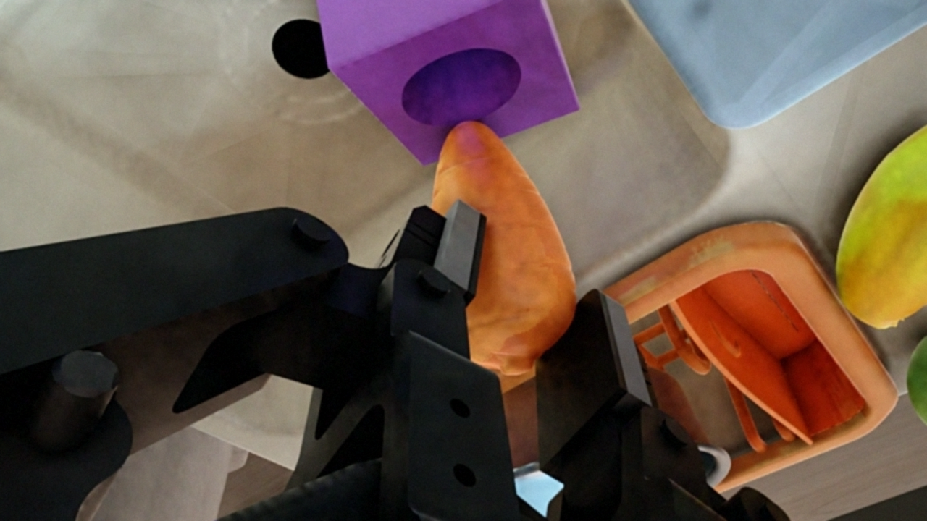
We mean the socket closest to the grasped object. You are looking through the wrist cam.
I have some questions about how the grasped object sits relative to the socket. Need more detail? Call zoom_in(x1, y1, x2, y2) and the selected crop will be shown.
zoom_in(250, 0, 700, 450)
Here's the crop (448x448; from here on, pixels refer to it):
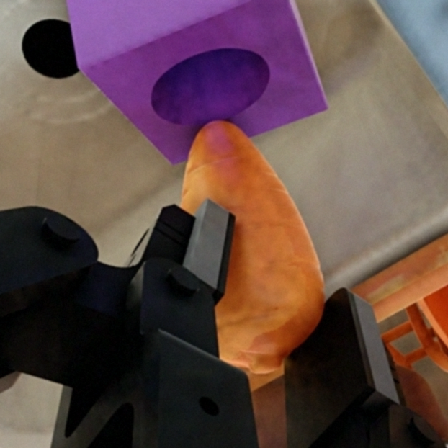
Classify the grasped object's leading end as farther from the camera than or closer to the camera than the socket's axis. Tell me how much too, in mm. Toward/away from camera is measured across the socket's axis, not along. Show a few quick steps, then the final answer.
Leading end at (216,123), socket at (211,89)
Gap along the axis ≈ 0.3 mm
Pushed straight in, it lands at (216,122)
Its miss has a component of 33.2 px farther from the camera
Scale that way ≈ 2.38 px/mm
Offset = 33.2 / 2.38 = 13.9 mm
Answer: Farther, 13.9 mm
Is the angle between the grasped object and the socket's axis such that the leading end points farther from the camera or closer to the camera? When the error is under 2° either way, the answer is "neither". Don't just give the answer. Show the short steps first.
Leading end at (216,123)
50 mm back along its center line: (260,330)
If it were straight, that would be at (266,326)
The difference has a component of 3.7 px farther from the camera
At about 1.09 px/mm, that's 3.7 / 1.09 = 3.4 mm
Its back end leans asin(3.4 / 50) = 4° that way, so its leading end points closer to the camera
Answer: Closer
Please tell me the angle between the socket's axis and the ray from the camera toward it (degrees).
57°
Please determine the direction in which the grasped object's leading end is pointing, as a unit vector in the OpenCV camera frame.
[-0.19, -0.94, 0.27]
